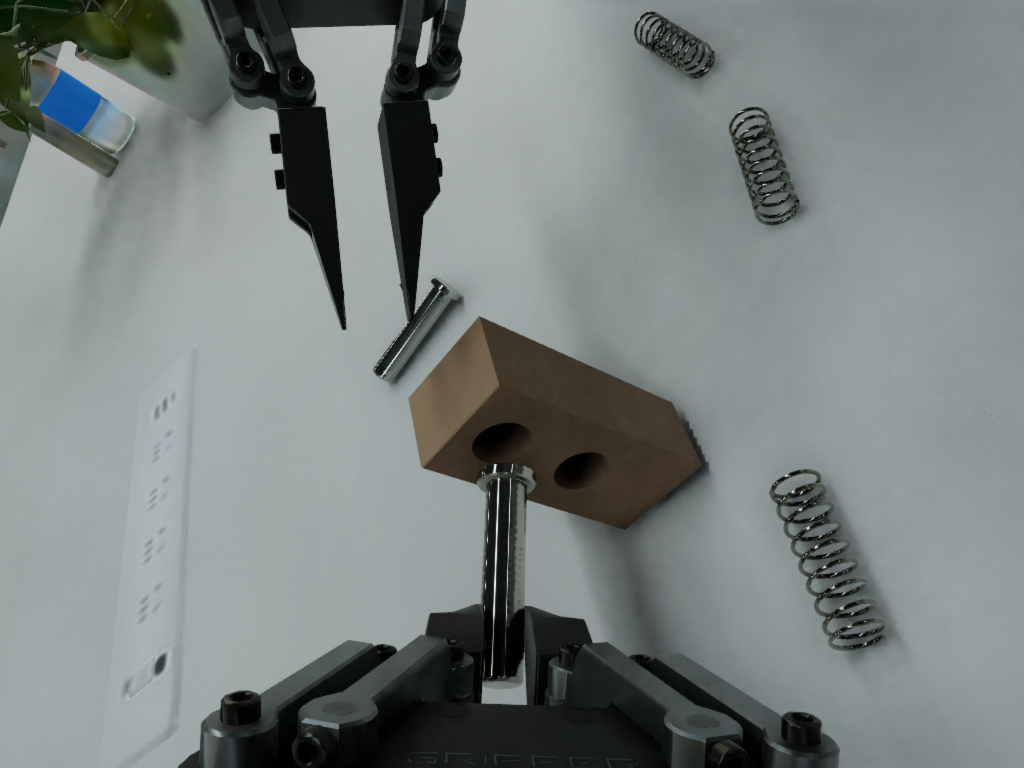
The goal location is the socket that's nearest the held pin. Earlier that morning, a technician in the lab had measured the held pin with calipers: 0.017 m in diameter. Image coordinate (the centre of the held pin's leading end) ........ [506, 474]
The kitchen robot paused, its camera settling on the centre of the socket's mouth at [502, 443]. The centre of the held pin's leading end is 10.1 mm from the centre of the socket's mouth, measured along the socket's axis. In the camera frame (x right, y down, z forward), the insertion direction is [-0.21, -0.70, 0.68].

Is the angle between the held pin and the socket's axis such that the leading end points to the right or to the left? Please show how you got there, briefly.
Leading end at [506, 474]
50 mm back along its center line: [501, 651]
If it were straight, that would be at [549, 630]
The difference has a component of 52.9 px to the left
At about 3.96 px/mm, that's 52.9 / 3.96 = 13.4 mm
Its tail end leans asin(13.4 / 50) = 16° that way, so its leading end points to the right
So: Right

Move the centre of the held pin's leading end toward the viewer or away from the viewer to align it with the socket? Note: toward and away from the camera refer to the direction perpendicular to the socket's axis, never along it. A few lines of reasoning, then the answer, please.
Leading end at [506, 474], socket at [502, 443]
Gap along the axis ≈ 10.1 mm
Pushed straight in, it lands at [499, 448]
Its miss has a component of 3.8 px away from the viewer
Scale that way ≈ 2.13 px/mm
Offset = 3.8 / 2.13 = 1.8 mm
So: Toward

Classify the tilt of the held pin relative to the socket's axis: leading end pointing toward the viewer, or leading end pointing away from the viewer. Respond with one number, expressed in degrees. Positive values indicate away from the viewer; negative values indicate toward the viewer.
-11
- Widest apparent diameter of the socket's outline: 61 px
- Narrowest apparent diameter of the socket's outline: 39 px
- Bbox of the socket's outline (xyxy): [472, 422, 531, 463]
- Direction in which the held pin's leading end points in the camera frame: [0.03, -0.86, 0.51]
